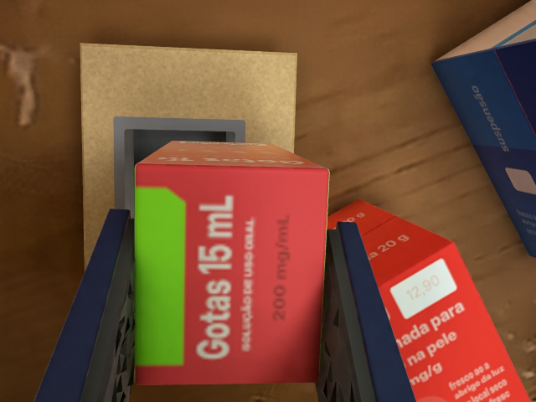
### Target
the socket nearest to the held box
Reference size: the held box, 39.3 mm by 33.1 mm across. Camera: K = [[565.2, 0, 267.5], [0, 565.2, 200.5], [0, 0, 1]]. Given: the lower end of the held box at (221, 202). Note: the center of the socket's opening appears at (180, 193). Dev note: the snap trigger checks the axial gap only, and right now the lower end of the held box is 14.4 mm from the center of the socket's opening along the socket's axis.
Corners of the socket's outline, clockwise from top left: (124, 128), (235, 131), (233, 254), (125, 255)
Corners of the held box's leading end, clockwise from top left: (170, 140), (274, 143), (269, 261), (169, 260)
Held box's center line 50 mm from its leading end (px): (225, 234)
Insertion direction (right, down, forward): [-0.15, -0.14, 0.98]
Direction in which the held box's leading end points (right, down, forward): [-0.10, -0.15, 0.98]
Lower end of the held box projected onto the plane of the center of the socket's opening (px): (218, 196)
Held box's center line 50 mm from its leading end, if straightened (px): (236, 233)

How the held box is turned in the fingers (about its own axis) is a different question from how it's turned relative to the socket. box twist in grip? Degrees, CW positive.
-2°

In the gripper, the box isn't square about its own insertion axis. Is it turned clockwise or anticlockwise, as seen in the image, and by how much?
anticlockwise, 2°

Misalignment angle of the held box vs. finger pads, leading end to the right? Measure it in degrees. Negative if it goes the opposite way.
-1

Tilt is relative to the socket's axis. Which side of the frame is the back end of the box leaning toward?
Left

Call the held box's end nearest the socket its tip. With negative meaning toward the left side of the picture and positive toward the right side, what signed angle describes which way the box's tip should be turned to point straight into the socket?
-3°

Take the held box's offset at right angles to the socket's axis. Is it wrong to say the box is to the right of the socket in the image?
No

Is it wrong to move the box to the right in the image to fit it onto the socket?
Yes

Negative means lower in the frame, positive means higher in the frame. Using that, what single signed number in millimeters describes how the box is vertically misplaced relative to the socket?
-1.3 mm

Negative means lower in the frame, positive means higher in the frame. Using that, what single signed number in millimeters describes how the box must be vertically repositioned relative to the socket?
+1.3 mm
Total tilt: 3°
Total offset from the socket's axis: 13.3 mm
